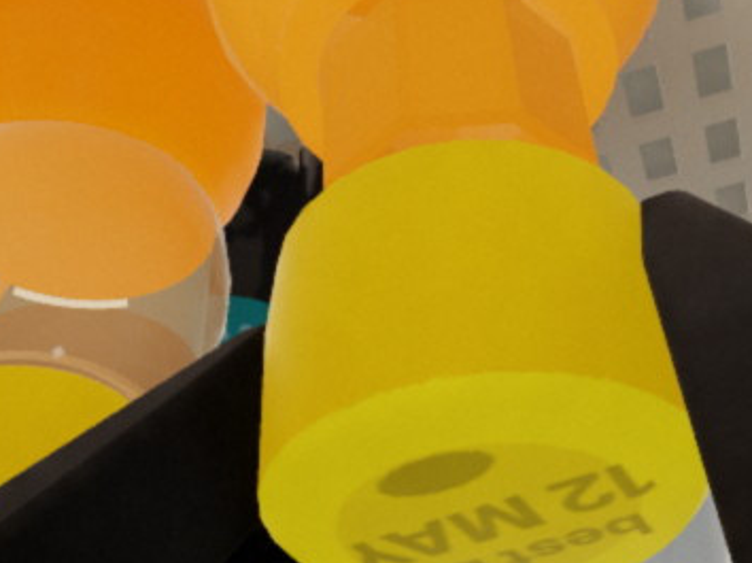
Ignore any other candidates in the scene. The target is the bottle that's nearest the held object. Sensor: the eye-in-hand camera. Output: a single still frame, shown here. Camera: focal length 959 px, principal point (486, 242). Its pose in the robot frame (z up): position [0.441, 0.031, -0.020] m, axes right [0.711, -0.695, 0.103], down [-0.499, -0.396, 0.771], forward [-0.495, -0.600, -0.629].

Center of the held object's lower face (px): (469, 281)
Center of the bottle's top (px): (462, 210)
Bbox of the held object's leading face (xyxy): [277, 138, 657, 388]
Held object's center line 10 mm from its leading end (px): (480, 396)
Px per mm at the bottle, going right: 12.3
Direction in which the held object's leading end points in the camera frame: [-0.08, -0.73, 0.67]
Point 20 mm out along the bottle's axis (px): (487, 431)
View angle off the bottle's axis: 49 deg
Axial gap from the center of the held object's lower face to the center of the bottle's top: 9.1 mm
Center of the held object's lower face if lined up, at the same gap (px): (472, 301)
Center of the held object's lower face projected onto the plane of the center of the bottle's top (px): (458, 189)
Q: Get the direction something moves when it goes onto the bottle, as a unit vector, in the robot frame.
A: [0.00, 0.00, -1.00]
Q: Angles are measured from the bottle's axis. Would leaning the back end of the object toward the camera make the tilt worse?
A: Yes
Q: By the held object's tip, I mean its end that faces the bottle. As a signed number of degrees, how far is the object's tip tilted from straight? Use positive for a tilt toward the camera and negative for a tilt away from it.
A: -3°
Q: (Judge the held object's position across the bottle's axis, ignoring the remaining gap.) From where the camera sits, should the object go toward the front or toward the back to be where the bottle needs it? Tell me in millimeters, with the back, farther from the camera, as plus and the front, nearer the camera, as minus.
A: +2.6 mm
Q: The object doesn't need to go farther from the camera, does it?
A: Yes, it does.
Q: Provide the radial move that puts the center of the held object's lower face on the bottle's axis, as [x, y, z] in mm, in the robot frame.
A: [-1.6, -2.0, 0.0]
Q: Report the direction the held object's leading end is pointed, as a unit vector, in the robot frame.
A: [-0.03, -0.05, -1.00]
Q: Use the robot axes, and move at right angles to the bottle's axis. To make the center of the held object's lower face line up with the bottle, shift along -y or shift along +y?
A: -y
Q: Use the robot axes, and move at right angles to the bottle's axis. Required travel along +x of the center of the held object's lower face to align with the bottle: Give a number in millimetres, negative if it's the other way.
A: -1.6
